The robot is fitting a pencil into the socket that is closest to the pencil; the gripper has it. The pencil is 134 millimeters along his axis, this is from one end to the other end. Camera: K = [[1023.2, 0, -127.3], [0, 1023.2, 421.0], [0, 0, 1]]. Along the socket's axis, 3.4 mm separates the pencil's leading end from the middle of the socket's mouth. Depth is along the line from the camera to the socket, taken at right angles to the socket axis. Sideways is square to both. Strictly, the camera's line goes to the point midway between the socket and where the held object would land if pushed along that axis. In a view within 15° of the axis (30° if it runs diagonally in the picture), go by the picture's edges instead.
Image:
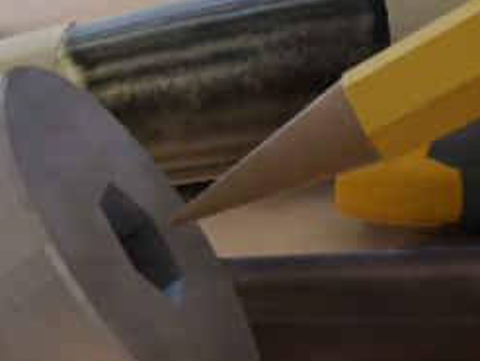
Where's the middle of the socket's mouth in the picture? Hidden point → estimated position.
[143, 241]

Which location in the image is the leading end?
[171, 223]

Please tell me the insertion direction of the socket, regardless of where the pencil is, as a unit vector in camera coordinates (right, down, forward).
[-0.69, 0.45, 0.57]

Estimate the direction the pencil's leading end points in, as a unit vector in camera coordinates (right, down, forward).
[-0.74, 0.38, 0.56]

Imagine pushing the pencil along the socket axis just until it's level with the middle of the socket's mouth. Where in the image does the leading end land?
[138, 245]

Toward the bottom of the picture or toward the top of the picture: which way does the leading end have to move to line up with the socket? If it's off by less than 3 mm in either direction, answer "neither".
neither

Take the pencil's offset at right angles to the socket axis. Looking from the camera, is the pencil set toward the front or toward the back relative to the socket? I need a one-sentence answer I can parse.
It is set toward the front.

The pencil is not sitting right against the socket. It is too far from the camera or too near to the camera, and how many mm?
Too near to the camera, by 1.7 mm.

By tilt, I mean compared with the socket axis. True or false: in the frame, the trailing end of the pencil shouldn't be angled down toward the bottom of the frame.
True

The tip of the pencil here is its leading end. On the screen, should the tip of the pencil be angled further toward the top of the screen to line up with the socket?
No
